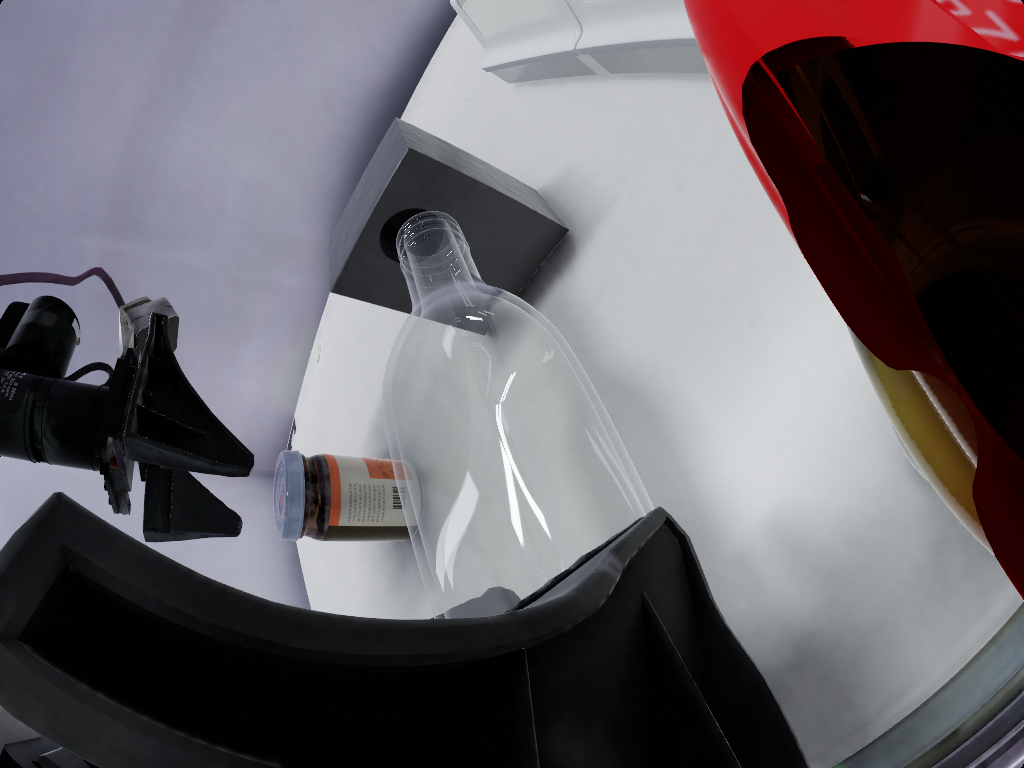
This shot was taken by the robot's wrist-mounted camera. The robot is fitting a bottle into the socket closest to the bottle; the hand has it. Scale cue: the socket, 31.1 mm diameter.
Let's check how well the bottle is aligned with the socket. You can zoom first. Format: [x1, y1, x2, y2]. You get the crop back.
[260, 120, 610, 470]
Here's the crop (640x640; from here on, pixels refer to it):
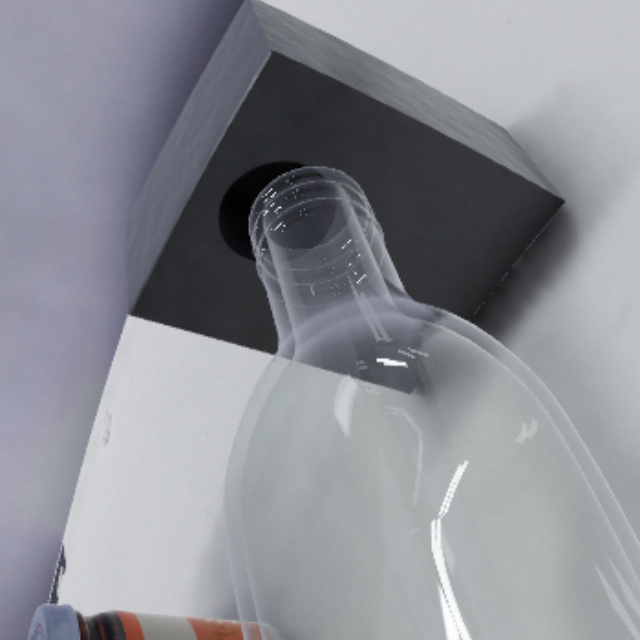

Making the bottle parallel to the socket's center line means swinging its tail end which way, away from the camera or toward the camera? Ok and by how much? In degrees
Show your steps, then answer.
If it were straight, the bottle would be seen about 33° from end-on
It's seen about 38° from end-on
Its tail end leans 38 - 33 = 5° away from the camera, so its leading end points toward the camera
So: Toward, 5 degrees

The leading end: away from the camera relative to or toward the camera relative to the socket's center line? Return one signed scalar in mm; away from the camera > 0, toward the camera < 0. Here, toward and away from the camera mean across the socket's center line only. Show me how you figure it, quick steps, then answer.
Leading end at (306, 213), socket at (277, 214)
Gap along the axis ≈ 10.3 mm
Pushed straight in, it lands at (299, 193)
Its miss has a component of 12.5 px toward the camera
Scale that way ≈ 3.22 px/mm
Offset = 12.5 / 3.22 = 3.9 mm
So: -3.9
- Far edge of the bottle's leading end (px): (320, 255)
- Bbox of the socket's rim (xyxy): [218, 161, 336, 263]
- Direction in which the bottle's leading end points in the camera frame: [-0.33, -0.80, 0.51]
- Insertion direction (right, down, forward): [-0.32, -0.75, 0.58]
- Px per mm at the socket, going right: 3.9
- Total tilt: 5 degrees
